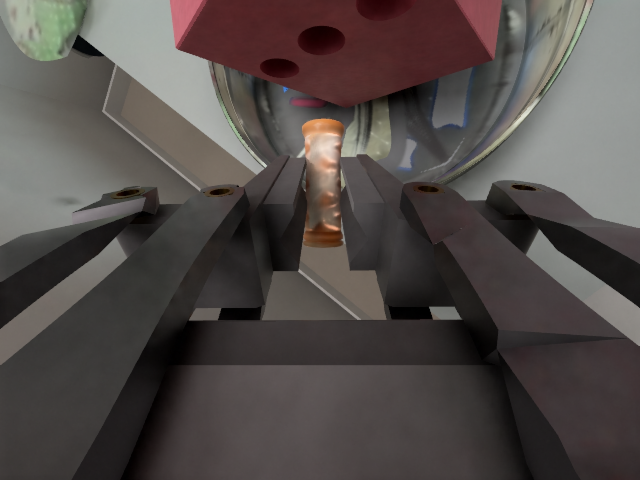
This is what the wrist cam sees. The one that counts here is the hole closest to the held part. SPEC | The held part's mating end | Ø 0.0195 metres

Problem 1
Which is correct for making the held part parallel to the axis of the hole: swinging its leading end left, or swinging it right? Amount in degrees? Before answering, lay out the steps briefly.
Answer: Leading end at (323, 126)
50 mm back along its center line: (323, 234)
If it were straight, that would be at (323, 233)
The difference has a component of 0.3 px left
At about 2.01 px/mm, that's 0.3 / 2.01 = 0.1 mm
Its rear end leans asin(0.1 / 50) = 0° that way
Answer: 0°
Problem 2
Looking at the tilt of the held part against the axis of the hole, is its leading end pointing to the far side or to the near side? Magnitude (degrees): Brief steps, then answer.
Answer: If it were straight, the held part would be seen about 77° from end-on
It's seen about 71° from end-on
Its rear end leans 77 - 71 = 6° to the near side, so its leading end points to the far side
Answer: 6° to the far side
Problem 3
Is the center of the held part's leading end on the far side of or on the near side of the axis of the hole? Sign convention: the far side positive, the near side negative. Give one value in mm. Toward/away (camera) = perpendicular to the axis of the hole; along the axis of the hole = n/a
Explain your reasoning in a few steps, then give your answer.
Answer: Leading end at (323, 126), hole at (321, 41)
Gap along the axis ≈ 32.9 mm
Pushed straight in, it lands at (322, 44)
Its miss has a component of 2.5 px to the far side
Scale that way ≈ 1.41 px/mm
Offset = 2.5 / 1.41 = 1.8 mm
Answer: 1.8
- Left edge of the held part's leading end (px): (302, 126)
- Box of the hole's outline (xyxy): [297, 25, 345, 55]
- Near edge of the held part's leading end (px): (323, 118)
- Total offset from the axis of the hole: 1.9 mm
